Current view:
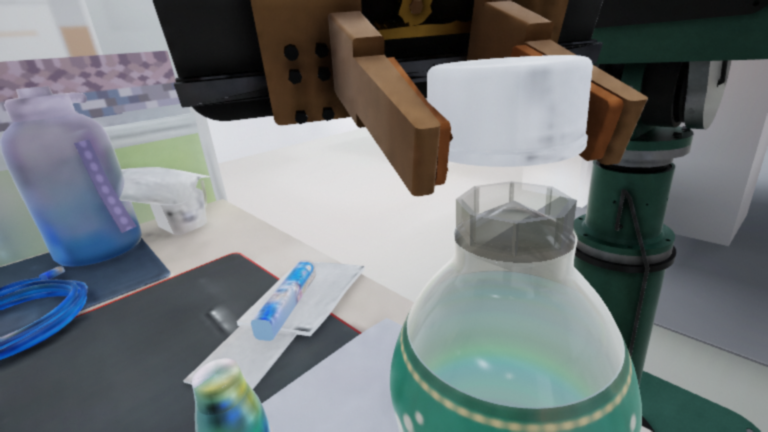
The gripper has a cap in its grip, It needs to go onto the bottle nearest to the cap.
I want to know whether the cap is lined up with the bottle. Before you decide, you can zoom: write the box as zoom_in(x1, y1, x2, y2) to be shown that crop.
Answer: zoom_in(300, 0, 620, 320)
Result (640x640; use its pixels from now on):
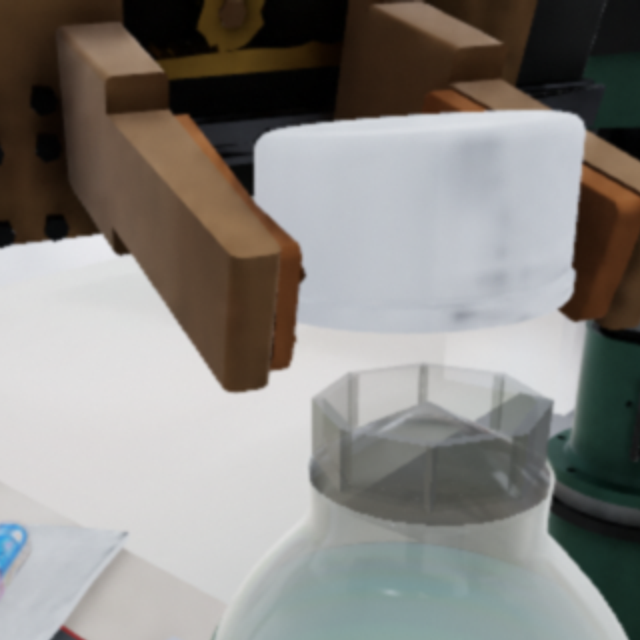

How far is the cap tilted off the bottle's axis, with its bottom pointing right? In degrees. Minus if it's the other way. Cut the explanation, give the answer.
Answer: -1

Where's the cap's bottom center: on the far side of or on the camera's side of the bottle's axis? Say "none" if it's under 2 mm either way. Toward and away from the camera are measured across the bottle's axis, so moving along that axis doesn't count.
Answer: Camera's side

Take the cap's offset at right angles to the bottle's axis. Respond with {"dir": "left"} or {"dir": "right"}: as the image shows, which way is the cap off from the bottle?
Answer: {"dir": "left"}

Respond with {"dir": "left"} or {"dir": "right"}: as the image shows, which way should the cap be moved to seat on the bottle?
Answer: {"dir": "right"}

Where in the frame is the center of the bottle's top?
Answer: (428, 399)

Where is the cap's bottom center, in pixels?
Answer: (403, 292)

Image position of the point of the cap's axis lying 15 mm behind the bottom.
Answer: (410, 134)

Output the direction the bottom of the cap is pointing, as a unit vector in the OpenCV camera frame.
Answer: [0.07, 0.92, 0.39]

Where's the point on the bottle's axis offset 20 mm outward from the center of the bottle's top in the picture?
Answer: (437, 213)

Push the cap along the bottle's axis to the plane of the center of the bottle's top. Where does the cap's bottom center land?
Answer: (399, 410)

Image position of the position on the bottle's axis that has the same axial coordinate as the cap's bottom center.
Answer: (433, 283)
